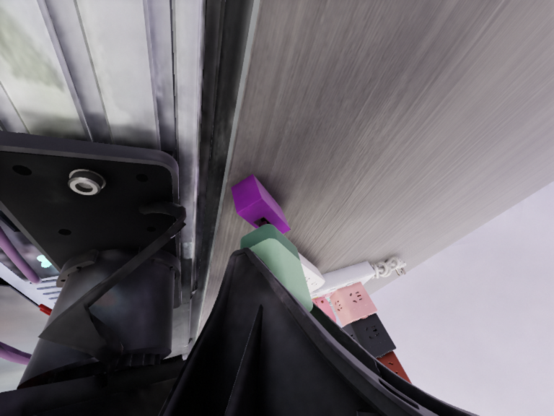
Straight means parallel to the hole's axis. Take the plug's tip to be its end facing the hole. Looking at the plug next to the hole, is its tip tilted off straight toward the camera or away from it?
Its tip is tilted off away from the camera.
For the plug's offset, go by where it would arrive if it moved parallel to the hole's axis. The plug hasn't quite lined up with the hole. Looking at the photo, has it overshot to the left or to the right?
It has overshot to the right.
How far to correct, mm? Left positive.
1.6 mm
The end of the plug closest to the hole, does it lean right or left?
It leans right.
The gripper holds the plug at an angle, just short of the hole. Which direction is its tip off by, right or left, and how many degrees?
Right, 7.5 degrees
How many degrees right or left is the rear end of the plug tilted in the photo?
7.5° left.
